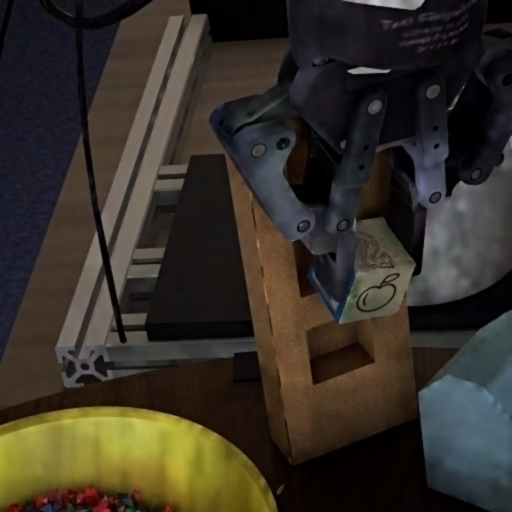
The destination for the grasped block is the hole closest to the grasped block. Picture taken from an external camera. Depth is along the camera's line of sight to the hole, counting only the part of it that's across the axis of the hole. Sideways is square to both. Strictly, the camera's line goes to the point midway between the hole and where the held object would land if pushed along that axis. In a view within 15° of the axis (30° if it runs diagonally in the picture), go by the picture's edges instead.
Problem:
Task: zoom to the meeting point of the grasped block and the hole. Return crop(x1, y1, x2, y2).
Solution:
crop(290, 160, 470, 340)
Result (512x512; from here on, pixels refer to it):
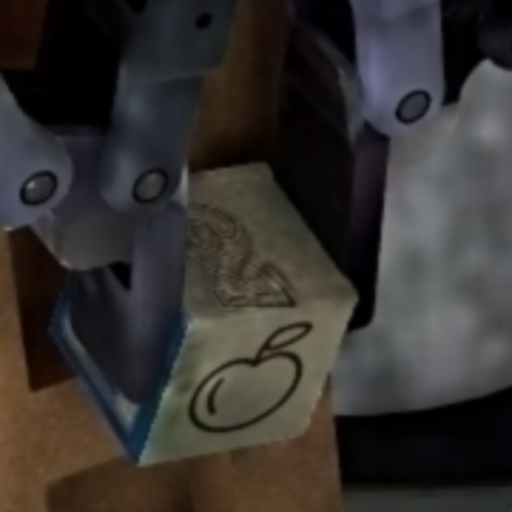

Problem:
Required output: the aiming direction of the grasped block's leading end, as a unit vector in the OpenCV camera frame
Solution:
[-0.42, -0.68, 0.60]

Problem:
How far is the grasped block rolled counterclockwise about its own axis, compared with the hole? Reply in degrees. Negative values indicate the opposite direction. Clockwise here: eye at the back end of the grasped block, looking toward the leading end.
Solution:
-15

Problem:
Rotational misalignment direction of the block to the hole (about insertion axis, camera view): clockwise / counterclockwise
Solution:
clockwise

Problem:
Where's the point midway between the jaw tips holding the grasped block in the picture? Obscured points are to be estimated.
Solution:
[221, 331]

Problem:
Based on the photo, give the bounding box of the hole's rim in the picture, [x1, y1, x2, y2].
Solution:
[6, 158, 214, 393]

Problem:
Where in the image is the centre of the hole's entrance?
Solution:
[112, 276]

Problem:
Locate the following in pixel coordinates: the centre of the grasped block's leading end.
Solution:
[155, 245]

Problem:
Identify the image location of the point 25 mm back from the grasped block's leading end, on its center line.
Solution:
[233, 361]

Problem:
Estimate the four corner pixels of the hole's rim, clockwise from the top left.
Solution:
[6, 224], [195, 158], [214, 327], [30, 393]

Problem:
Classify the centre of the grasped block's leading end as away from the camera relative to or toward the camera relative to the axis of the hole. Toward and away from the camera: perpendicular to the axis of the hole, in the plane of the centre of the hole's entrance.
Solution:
Toward

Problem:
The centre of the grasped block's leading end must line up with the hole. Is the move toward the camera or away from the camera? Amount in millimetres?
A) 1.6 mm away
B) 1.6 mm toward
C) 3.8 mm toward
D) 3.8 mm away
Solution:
D

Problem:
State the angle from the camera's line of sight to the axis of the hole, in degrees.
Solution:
40°

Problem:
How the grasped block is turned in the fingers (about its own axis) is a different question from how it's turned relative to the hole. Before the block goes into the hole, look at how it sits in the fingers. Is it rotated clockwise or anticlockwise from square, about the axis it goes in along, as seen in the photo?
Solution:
It's rotated clockwise from square.

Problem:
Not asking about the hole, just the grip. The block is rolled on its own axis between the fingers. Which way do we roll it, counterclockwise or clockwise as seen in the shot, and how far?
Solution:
Counterclockwise, 10°

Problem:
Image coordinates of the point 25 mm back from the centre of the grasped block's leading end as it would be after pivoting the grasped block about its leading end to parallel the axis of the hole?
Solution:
[229, 327]

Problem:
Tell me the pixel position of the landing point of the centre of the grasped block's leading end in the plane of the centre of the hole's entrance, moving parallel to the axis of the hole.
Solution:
[139, 227]

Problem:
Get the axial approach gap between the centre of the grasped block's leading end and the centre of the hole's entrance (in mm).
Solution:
5.8 mm

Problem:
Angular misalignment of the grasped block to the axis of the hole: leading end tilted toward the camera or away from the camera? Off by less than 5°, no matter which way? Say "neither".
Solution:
Toward

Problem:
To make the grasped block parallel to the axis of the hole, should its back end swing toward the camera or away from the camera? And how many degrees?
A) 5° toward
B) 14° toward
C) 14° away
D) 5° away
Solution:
B
